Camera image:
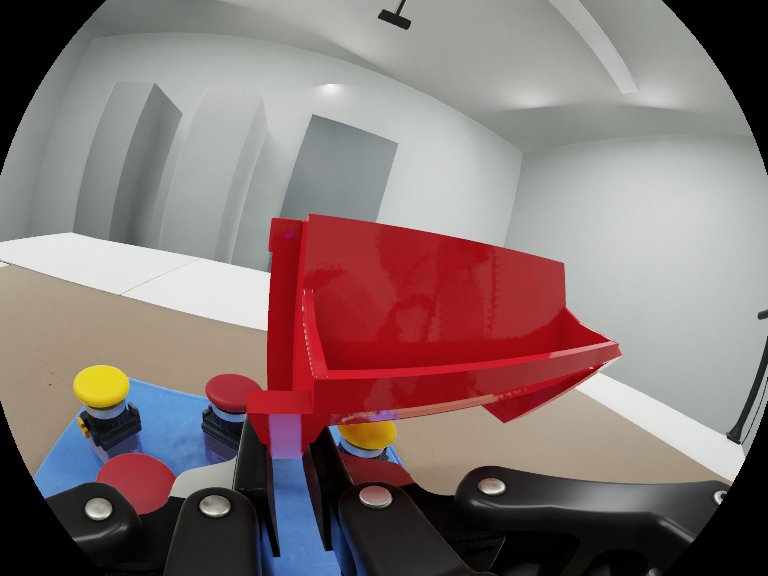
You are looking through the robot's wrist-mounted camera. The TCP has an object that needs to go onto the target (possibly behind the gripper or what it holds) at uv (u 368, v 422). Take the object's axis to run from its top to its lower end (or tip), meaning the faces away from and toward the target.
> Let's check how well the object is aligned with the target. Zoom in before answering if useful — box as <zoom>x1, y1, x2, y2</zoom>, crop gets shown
<zoom>190, 166, 600, 576</zoom>
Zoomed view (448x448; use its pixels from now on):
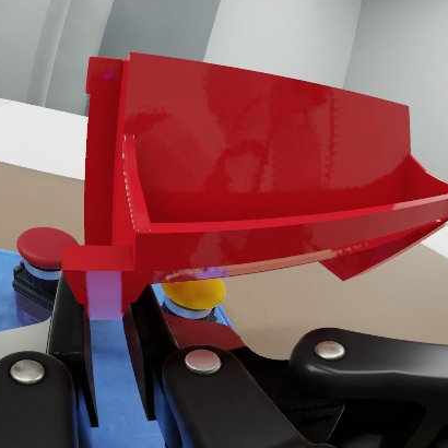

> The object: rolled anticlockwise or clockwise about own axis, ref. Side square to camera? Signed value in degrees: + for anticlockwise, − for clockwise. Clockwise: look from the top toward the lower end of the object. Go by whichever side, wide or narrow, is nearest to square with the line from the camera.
+20

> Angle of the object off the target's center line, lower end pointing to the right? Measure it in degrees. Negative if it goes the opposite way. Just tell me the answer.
+8

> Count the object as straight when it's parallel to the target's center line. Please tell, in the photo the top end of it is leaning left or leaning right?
left
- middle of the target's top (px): [195, 280]
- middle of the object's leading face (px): [193, 222]
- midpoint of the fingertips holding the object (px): [104, 297]
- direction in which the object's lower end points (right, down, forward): [-0.13, 0.98, 0.13]
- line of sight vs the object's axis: 65 degrees
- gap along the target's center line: 37.5 mm
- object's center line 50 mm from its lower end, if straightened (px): [218, 133]
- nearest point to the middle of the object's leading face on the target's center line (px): [212, 227]
